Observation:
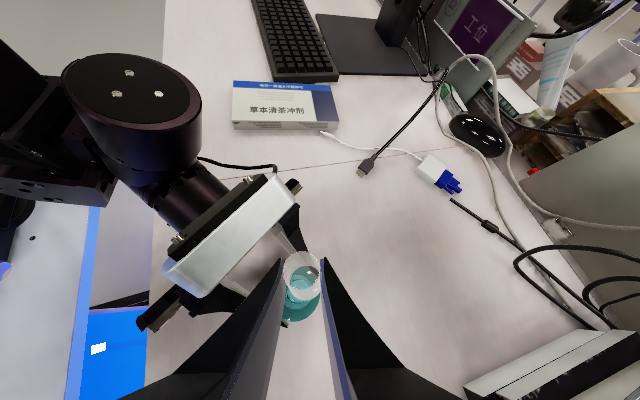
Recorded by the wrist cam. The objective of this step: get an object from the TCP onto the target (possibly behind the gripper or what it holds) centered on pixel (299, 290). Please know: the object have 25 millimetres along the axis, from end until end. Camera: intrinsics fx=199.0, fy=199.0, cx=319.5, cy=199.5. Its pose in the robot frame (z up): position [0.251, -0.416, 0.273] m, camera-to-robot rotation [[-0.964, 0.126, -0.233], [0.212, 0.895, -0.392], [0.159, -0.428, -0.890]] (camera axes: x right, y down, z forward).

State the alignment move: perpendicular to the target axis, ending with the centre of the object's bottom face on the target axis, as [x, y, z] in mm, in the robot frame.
[2.9, 3.9, 0.0]
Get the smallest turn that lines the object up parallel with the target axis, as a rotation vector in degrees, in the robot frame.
[-12, -9, 0]
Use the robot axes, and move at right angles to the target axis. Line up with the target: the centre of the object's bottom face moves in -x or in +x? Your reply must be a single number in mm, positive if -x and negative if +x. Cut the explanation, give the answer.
-3
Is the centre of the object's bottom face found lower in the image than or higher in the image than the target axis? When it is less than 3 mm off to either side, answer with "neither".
higher
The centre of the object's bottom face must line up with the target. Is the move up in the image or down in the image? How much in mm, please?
down, 4 mm
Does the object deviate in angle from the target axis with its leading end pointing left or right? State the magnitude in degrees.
right, 11°
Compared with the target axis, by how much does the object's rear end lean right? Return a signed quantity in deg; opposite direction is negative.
-11
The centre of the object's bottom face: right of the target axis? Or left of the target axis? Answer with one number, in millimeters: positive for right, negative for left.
2
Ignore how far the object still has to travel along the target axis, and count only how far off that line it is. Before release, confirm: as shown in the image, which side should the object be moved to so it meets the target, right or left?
Left
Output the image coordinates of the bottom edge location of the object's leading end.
[305, 300]
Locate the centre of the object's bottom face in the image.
[305, 281]
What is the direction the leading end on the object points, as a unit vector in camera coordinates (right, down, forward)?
[0.03, 0.58, 0.81]
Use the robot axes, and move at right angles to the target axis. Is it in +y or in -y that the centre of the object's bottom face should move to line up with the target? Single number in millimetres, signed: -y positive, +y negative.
-4
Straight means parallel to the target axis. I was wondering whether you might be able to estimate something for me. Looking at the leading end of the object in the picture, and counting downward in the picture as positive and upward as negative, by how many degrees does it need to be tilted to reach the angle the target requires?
-10°
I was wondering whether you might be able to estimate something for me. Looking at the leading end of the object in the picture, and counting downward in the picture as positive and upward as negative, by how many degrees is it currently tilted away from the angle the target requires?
+10°
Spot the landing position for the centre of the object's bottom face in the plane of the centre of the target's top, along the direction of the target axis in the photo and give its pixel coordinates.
[302, 283]
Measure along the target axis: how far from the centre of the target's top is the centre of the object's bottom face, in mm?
Unclear when looking along the axis: about 12 to 29 mm. A look from the side would help.
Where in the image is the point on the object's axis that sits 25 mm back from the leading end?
[301, 269]
